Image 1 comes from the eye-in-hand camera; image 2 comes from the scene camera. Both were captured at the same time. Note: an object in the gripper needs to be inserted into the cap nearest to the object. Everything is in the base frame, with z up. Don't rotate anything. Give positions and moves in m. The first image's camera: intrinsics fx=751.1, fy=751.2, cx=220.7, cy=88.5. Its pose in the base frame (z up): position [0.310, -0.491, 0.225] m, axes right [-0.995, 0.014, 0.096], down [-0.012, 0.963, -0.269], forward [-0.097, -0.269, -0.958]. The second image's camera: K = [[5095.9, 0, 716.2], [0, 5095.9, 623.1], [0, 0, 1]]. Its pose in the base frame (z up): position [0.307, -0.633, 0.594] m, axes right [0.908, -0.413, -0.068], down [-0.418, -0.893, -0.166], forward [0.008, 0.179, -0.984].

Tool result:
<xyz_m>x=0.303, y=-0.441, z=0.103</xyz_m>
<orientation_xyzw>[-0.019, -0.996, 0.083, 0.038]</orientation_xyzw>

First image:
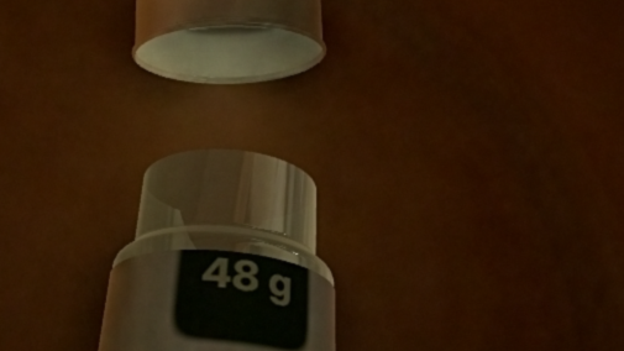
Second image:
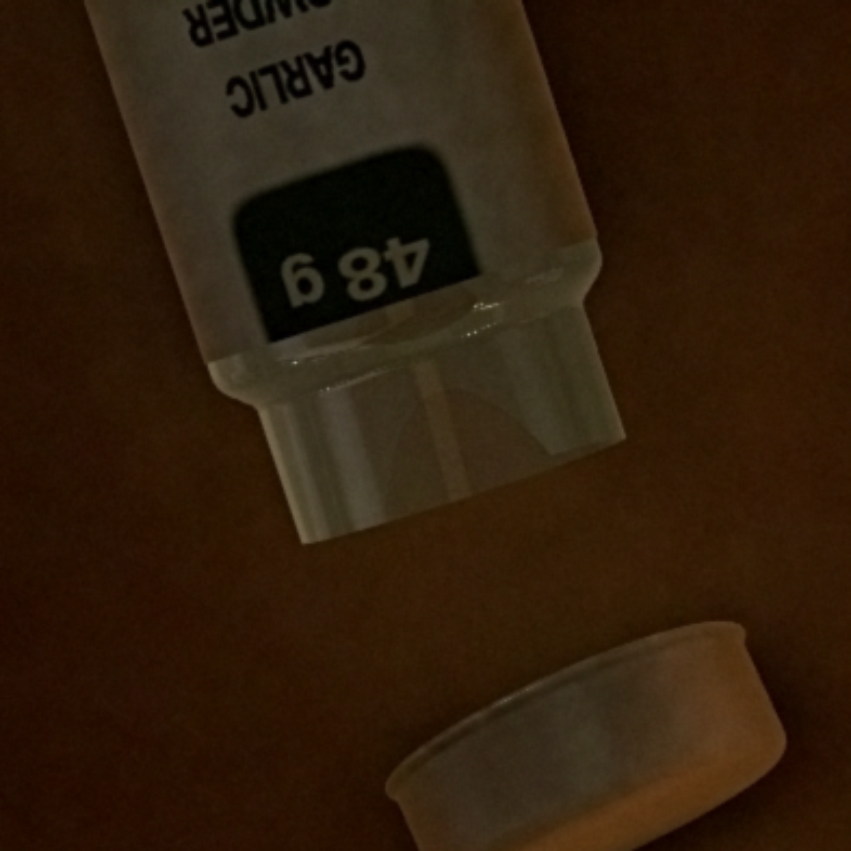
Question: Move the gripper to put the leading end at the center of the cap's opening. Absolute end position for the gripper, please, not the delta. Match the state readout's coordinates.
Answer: x=0.303, y=-0.468, z=0.109
